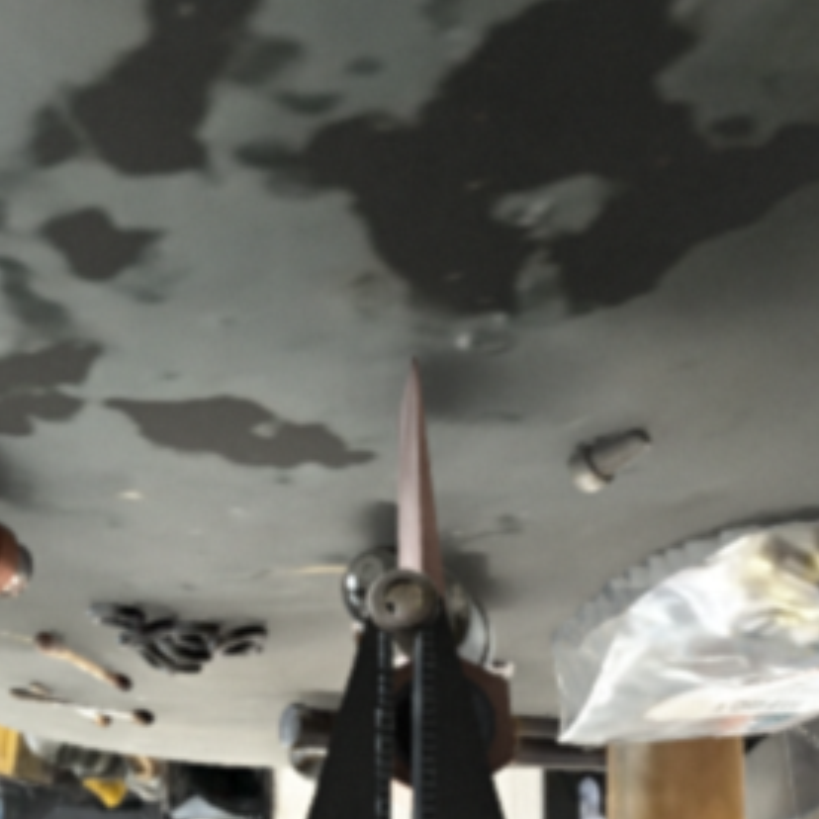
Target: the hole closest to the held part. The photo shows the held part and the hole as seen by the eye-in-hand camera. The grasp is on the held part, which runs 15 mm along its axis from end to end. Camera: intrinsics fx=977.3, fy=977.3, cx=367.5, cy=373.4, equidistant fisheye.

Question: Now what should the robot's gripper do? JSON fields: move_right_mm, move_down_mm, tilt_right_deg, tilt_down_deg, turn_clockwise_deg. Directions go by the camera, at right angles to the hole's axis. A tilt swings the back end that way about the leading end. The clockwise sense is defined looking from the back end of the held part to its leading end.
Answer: {"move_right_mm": 2.6, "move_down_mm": 7.9, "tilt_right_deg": 12, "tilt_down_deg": 4, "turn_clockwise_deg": 0}
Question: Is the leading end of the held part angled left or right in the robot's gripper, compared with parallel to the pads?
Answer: right
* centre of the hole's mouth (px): [441, 723]
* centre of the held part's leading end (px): [415, 645]
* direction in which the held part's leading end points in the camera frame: [0.12, 0.53, 0.84]
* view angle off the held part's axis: 17°
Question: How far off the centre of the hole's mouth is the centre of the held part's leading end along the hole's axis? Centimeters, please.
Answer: Hard to tell from nearly end-on: probably 0.00 to 0.70 cm. A side view would help.
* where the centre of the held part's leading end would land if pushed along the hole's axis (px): [414, 647]
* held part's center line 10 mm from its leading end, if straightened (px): [430, 622]
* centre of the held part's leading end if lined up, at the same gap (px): [443, 722]
